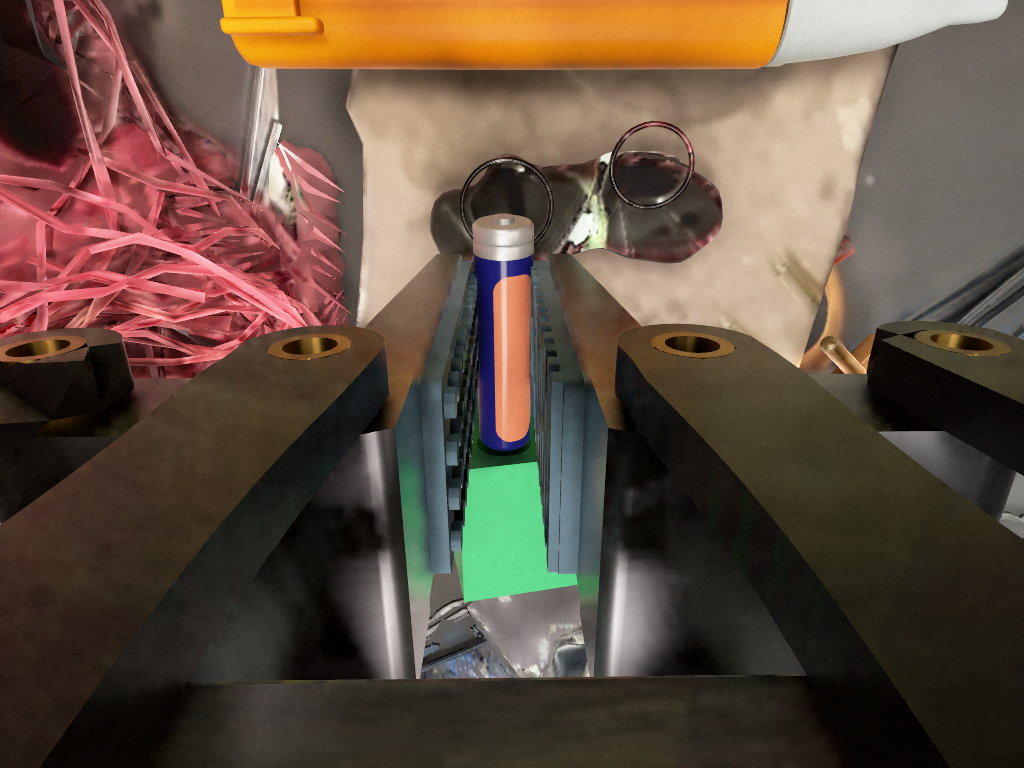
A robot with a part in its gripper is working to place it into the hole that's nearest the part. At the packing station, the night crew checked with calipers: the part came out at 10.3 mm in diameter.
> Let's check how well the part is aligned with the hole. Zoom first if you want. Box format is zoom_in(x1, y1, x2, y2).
zoom_in(370, 230, 630, 490)
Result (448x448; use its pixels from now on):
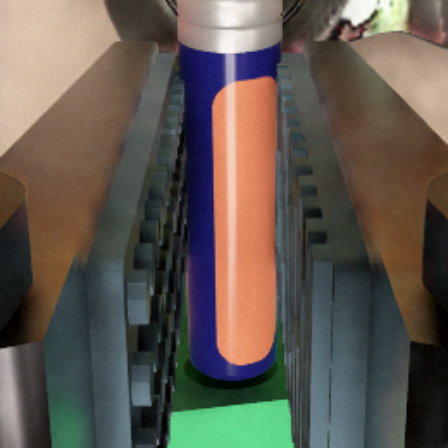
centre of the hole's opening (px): [230, 366]
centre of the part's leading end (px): [233, 357]
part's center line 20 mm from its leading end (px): [231, 203]
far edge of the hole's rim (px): [230, 345]
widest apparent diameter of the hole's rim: 94 px
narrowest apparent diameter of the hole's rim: 43 px
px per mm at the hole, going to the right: 8.4
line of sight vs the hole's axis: 63 degrees
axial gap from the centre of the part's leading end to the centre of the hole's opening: 0.0024 m
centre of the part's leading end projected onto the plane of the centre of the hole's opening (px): [233, 375]

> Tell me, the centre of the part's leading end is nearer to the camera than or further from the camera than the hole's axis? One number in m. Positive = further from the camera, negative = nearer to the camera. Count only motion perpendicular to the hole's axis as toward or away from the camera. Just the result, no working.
-0.0023

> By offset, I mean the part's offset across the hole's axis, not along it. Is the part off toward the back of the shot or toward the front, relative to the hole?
Toward the front

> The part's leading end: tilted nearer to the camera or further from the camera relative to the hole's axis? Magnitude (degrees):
8 degrees further

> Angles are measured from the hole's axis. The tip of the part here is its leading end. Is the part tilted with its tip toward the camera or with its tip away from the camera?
It's tilted 8° with its tip away from the camera.
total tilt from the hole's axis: 8 degrees
